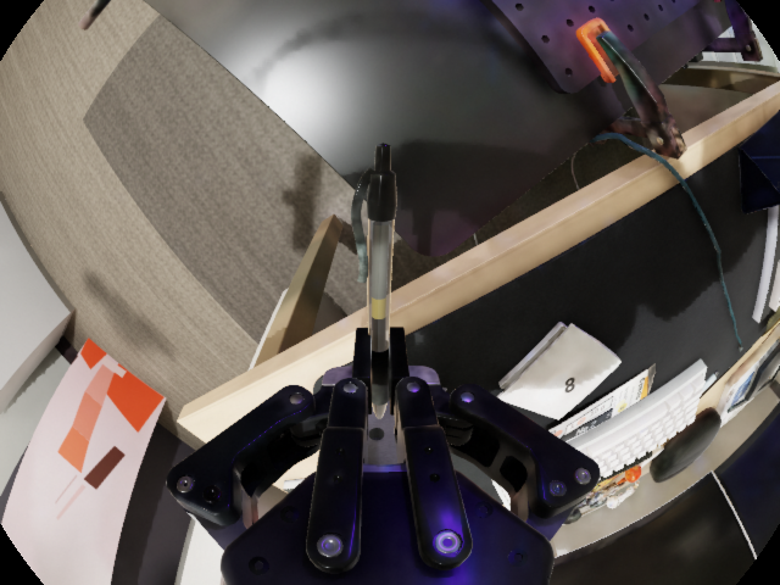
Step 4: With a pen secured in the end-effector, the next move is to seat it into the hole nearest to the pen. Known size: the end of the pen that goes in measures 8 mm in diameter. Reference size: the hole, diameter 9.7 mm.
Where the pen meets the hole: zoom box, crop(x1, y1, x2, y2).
crop(330, 340, 460, 470)
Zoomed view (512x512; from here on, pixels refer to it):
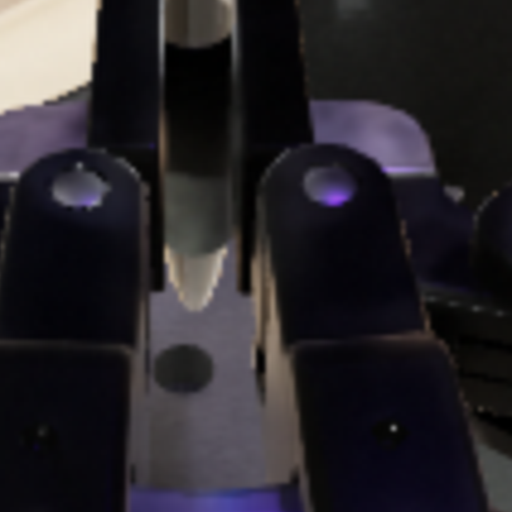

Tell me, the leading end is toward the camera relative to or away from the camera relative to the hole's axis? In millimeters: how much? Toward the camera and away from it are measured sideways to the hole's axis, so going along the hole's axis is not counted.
away, 1.9 mm

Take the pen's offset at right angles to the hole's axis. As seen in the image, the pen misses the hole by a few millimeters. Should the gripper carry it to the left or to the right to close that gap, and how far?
To the left, 2.0 mm

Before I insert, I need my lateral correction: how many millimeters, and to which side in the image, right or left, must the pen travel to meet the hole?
2.0 mm, left

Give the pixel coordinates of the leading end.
(194, 300)

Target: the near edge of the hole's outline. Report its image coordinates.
(184, 394)

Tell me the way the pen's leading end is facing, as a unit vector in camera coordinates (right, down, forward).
[-0.03, 0.86, 0.51]

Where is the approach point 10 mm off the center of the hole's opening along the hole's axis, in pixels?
(181, 333)

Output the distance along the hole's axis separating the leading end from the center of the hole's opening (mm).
16.0 mm

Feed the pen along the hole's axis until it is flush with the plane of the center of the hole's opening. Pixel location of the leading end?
(195, 358)

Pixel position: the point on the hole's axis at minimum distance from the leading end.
(181, 311)

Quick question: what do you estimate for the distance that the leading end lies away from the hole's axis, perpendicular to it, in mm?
2.8 mm
